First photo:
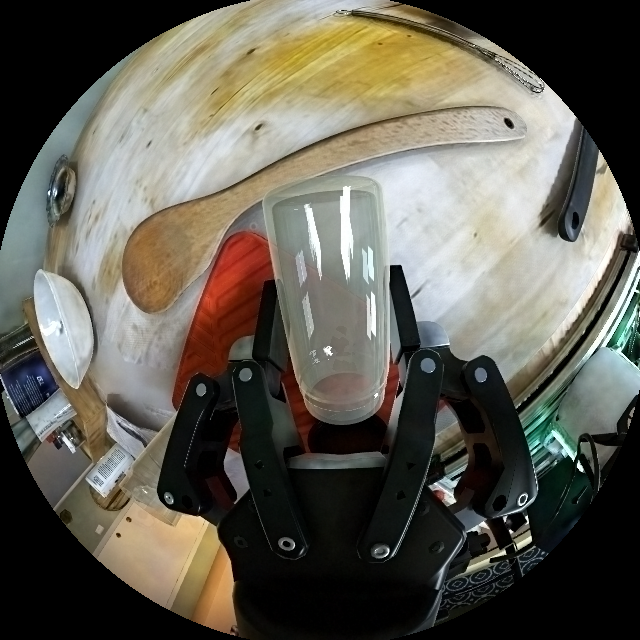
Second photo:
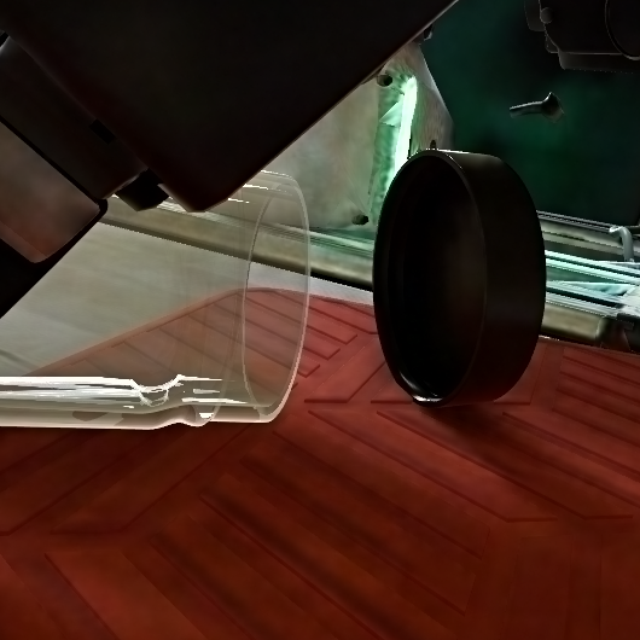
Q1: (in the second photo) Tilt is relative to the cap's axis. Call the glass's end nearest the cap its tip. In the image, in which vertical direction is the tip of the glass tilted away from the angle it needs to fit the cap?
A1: Down

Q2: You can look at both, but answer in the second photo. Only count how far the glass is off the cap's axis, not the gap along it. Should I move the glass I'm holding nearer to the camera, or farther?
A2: I should move it nearer.

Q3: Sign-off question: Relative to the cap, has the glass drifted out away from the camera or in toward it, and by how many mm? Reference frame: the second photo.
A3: Out away from the camera, 1.0 mm

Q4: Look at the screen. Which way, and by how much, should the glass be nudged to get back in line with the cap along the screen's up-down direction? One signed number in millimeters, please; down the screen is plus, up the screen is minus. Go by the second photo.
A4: -3.3 mm
